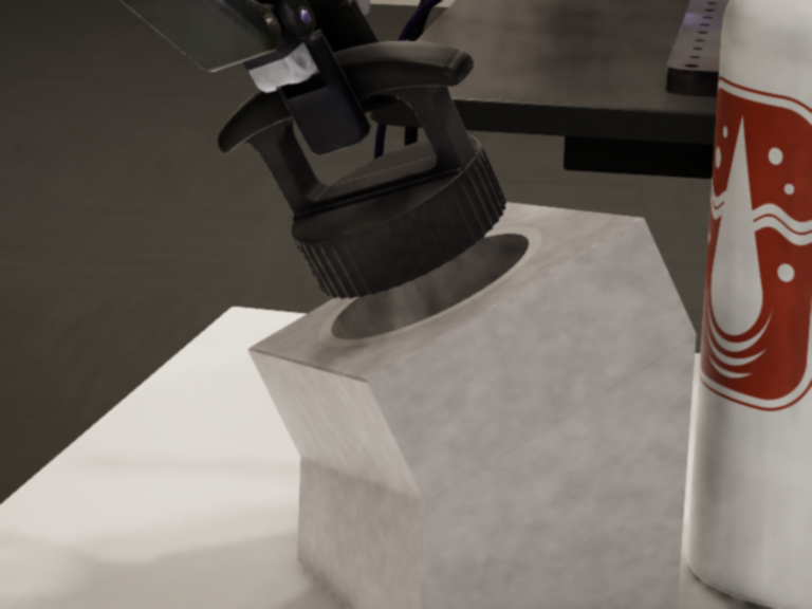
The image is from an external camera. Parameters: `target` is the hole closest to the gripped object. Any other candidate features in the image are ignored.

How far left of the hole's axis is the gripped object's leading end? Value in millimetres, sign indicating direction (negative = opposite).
-1.1
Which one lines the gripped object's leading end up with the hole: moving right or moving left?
Left
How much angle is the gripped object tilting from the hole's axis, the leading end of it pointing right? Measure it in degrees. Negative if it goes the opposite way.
1
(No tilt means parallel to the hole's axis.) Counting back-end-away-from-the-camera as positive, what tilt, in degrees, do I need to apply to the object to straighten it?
4 degrees
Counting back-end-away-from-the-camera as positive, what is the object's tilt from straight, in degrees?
-4 degrees
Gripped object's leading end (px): (413, 244)
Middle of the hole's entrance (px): (429, 285)
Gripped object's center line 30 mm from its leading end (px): (374, 166)
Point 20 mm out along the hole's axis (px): (404, 232)
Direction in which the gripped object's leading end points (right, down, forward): [0.43, 0.84, 0.33]
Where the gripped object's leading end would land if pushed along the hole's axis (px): (432, 284)
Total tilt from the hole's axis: 4°
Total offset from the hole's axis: 1.2 mm
